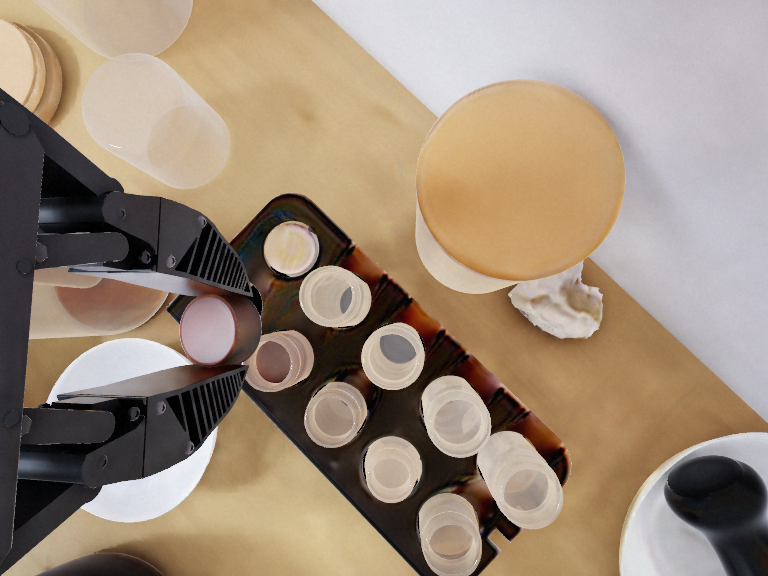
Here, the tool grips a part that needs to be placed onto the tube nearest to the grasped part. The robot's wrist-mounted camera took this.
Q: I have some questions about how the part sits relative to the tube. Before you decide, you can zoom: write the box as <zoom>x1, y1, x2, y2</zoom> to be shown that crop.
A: <zoom>140, 220, 350, 430</zoom>
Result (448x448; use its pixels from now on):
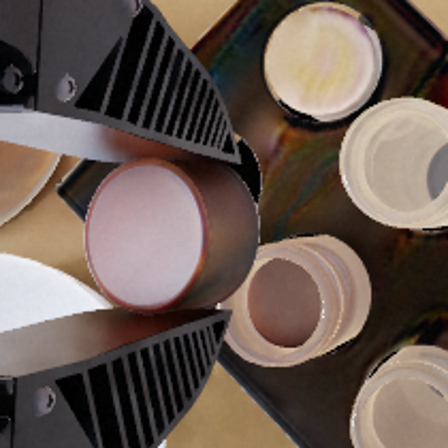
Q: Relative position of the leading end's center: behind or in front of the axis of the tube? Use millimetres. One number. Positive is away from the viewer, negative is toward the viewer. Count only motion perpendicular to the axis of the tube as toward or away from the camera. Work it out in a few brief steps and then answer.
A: Leading end at (196,232), tube at (272,306)
Gap along the axis ≈ 14.9 mm
Pushed straight on, it lands at (225,231)
Its miss has a component of 34.8 px away from the viewer
Scale that way ≈ 4.48 px/mm
Offset = 34.8 / 4.48 = 7.8 mm
Final answer: +7.8
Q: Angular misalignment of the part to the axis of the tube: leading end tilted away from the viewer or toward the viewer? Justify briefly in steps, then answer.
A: Leading end at (196,232)
10 mm back along its center line: (162,234)
If it were straight, that would be at (174,234)
The difference has a component of 13.3 px away from the viewer
At about 5.07 px/mm, that's 13.3 / 5.07 = 2.6 mm
Its rear end leans asin(2.6 / 10) = 15° that way, so its leading end points toward the viewer
Final answer: Toward
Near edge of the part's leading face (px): (260,219)
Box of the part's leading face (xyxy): [135, 157, 260, 309]
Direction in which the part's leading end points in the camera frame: [0.33, 0.07, 0.94]
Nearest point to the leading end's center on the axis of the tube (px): (246,314)
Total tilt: 15 deg
